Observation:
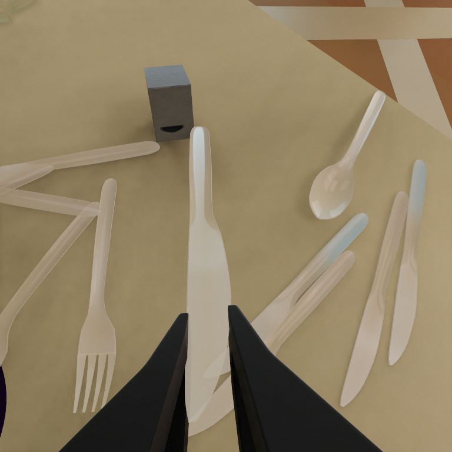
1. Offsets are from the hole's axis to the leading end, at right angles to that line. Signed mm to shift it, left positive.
17 mm
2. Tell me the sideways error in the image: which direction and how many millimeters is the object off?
Right, 17 mm
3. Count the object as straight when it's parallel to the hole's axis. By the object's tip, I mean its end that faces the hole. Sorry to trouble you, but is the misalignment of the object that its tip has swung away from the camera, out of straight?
Yes
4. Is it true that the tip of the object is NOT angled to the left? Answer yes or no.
yes
